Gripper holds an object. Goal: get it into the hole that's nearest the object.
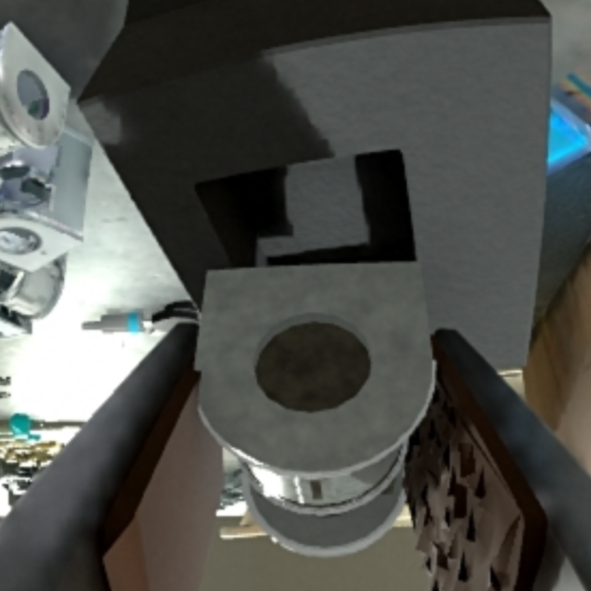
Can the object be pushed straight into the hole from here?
No. Twist the object 9° anticlockwise, as seen from its tail end. Then guide it straight in.
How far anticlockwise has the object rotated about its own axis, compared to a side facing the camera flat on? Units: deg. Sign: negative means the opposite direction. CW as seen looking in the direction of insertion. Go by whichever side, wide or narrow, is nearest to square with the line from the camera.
3
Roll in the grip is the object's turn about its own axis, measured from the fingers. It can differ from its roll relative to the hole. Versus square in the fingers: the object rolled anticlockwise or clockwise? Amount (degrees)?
anticlockwise, 5°
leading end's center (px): [320, 344]
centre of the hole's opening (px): [321, 254]
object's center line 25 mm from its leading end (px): [320, 495]
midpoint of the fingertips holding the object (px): [314, 411]
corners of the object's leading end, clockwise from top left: [207, 270], [420, 261], [403, 400], [249, 404]
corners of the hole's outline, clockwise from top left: [192, 183], [401, 148], [424, 315], [264, 332]
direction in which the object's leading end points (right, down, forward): [0.02, -0.89, 0.45]
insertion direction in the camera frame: [0.04, -0.88, 0.47]
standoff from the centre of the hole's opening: 19.5 mm
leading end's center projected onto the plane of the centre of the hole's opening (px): [322, 255]
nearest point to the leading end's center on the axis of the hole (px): [319, 343]
